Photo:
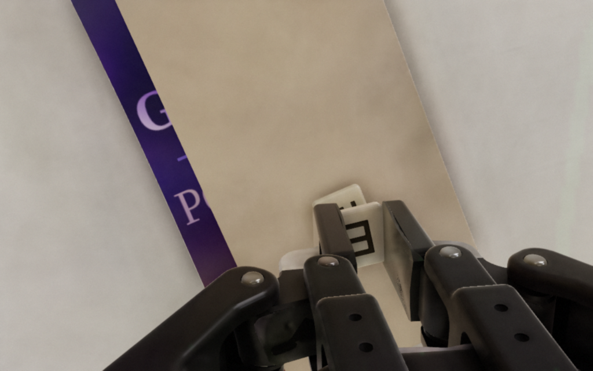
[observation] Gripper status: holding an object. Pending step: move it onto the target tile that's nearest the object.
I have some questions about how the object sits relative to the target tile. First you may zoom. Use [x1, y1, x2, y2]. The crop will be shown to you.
[280, 160, 400, 280]
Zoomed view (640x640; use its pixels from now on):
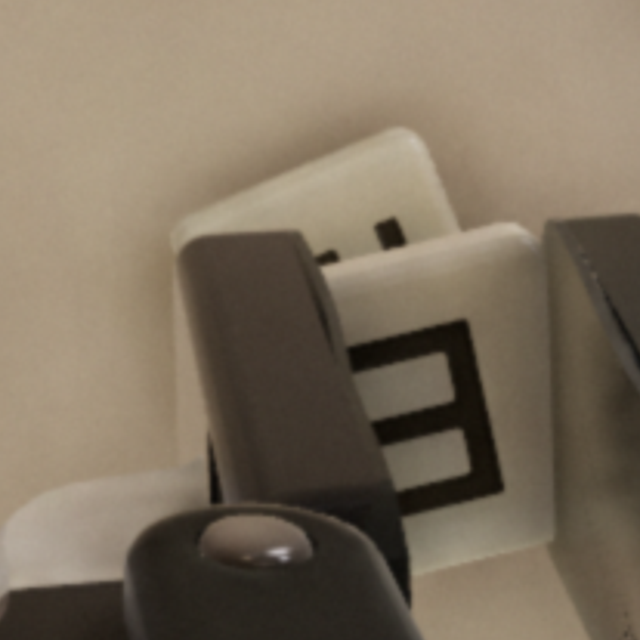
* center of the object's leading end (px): [407, 400]
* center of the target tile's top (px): [345, 303]
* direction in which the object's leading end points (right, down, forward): [-0.06, -0.13, 0.99]
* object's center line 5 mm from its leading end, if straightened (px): [421, 419]
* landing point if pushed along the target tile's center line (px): [346, 318]
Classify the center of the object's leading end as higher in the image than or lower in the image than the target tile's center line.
lower
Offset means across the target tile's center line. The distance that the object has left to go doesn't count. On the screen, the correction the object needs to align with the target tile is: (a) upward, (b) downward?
(a) upward
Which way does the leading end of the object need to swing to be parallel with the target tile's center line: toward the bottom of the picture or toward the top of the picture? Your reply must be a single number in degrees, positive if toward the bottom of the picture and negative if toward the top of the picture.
-0.3
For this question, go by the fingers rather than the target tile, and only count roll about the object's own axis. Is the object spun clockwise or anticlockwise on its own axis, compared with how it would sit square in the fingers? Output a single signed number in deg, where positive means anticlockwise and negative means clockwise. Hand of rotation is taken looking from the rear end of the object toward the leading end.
10.2
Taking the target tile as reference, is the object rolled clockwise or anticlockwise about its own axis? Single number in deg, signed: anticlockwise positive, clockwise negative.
-9.9
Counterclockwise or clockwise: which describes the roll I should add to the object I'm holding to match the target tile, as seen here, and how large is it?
Counterclockwise, 9.9°.
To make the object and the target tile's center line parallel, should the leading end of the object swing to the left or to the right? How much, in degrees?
0.3° right
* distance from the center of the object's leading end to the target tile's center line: 1.0 mm
